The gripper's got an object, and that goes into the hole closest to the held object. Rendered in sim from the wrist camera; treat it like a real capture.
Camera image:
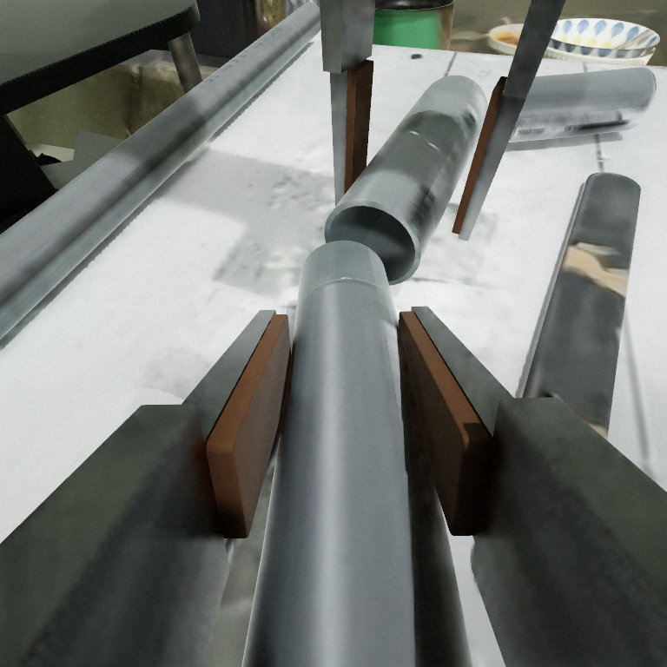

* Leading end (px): [343, 280]
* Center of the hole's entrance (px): [370, 246]
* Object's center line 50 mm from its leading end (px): [345, 406]
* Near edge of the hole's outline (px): [390, 213]
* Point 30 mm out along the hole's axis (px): [330, 313]
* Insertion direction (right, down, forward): [0.42, -0.75, 0.51]
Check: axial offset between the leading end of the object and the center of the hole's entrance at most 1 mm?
No
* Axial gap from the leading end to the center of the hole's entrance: 13 mm
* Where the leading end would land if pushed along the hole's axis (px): [359, 253]
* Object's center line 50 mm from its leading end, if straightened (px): [258, 418]
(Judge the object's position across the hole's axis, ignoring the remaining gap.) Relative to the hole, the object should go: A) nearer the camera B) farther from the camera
A
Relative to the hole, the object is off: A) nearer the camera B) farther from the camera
B
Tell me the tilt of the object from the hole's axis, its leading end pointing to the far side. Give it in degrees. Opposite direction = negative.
24
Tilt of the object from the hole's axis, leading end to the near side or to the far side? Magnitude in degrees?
Far side, 24 deg
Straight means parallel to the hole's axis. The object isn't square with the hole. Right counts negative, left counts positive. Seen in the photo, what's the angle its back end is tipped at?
-16°
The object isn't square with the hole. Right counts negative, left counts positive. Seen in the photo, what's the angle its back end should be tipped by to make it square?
16°
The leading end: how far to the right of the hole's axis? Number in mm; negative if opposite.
-2
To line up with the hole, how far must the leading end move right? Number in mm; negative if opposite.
2
